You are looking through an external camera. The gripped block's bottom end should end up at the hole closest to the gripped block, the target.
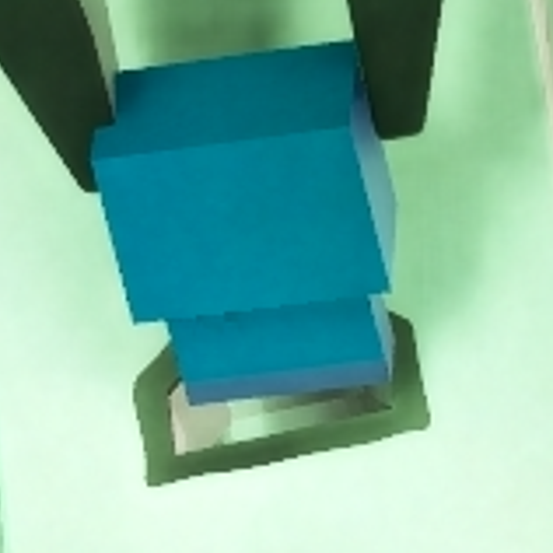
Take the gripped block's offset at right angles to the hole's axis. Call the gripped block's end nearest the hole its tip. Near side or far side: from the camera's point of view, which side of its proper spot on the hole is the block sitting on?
Near side

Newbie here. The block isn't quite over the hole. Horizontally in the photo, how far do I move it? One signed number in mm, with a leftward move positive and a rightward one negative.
+1.6 mm

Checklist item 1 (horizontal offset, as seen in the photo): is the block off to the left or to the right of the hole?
Right

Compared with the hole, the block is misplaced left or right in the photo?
Right

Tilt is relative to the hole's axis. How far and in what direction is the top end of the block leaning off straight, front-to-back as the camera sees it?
20° away from the camera
